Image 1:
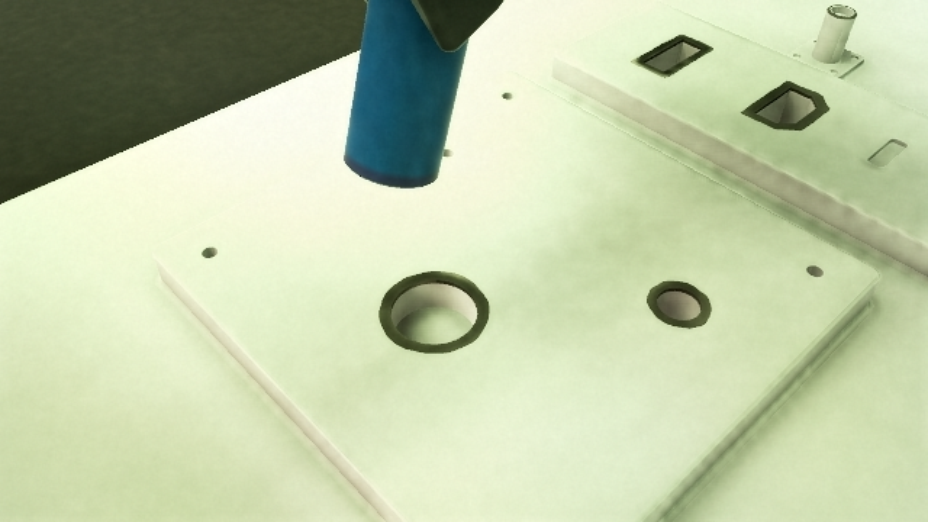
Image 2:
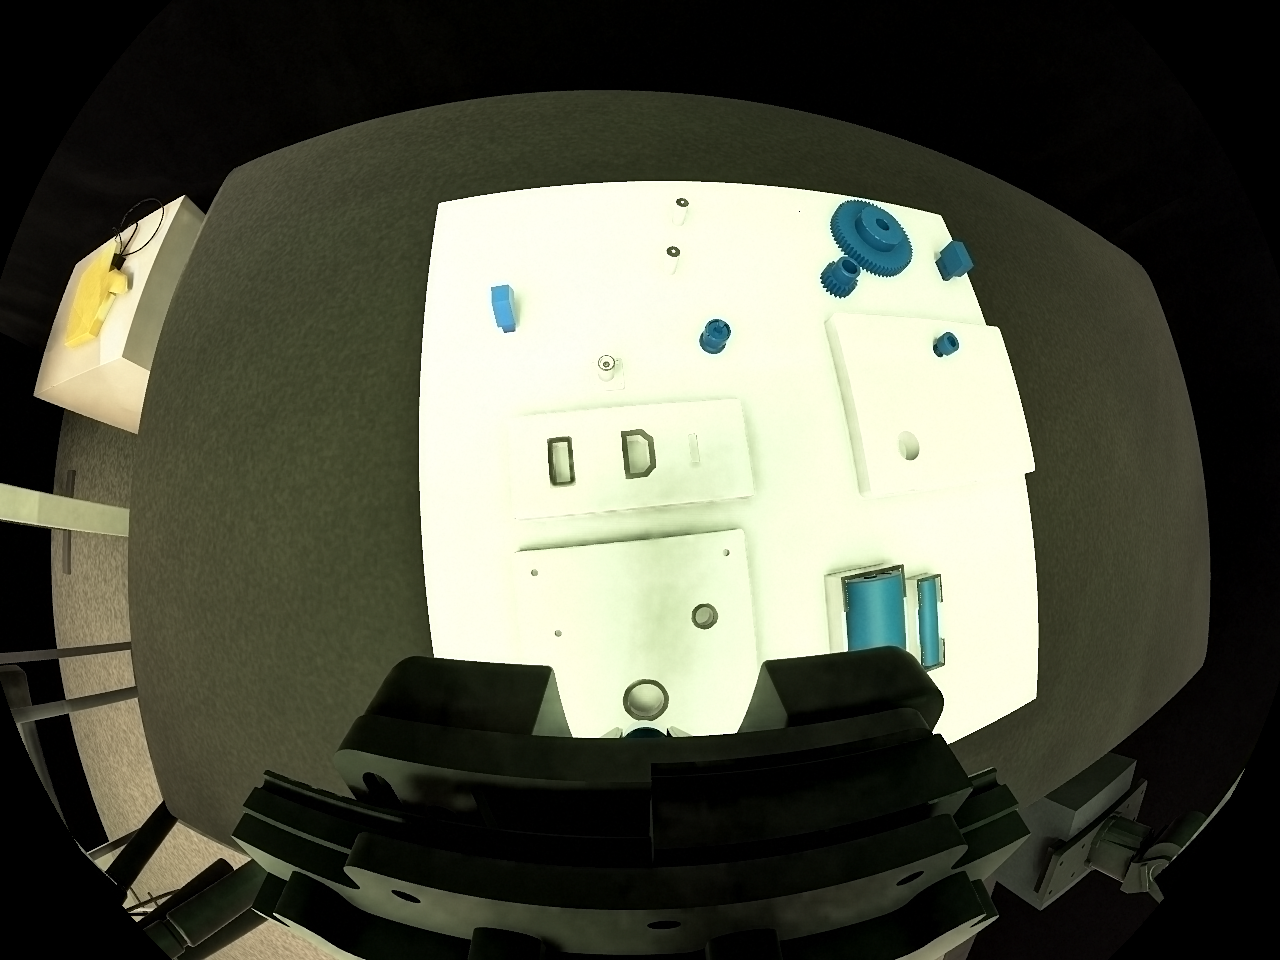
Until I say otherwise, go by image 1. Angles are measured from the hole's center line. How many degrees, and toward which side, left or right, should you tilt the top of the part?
13 degrees, left

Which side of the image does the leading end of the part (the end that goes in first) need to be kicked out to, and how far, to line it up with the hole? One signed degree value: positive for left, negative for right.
-13°

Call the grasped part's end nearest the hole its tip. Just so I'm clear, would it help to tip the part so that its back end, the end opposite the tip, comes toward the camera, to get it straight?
Yes

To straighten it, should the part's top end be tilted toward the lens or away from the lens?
Toward the lens, 13 degrees.

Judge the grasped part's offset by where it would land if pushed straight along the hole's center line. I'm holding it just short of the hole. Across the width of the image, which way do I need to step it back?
To the right.
